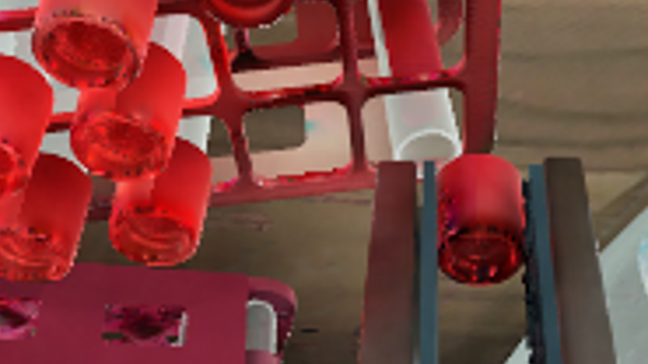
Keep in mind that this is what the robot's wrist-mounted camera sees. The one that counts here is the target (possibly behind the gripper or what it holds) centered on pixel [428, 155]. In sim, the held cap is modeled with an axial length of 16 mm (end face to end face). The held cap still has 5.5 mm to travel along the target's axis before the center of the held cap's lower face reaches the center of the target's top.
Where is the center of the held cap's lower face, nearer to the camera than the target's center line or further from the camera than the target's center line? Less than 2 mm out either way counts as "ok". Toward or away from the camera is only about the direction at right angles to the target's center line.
further

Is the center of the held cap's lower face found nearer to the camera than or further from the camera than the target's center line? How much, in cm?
0.37 cm further

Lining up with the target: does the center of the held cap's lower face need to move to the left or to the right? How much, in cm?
0.69 cm left

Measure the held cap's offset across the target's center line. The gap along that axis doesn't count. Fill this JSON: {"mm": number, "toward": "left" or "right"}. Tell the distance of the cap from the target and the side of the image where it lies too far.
{"mm": 6.9, "toward": "right"}

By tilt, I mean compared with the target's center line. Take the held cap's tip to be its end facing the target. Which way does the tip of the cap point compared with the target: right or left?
Right

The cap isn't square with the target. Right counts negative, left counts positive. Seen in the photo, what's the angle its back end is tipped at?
9°
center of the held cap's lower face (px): x=477, y=184
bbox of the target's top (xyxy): [394, 129, 462, 179]
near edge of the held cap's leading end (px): x=471, y=152
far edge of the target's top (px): x=434, y=178
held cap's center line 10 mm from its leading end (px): x=479, y=229
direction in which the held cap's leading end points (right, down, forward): [0.00, -0.75, 0.66]
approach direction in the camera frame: [-0.15, -0.74, 0.65]
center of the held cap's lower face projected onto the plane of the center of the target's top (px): x=472, y=160
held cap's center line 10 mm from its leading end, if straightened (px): x=489, y=228
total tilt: 9°
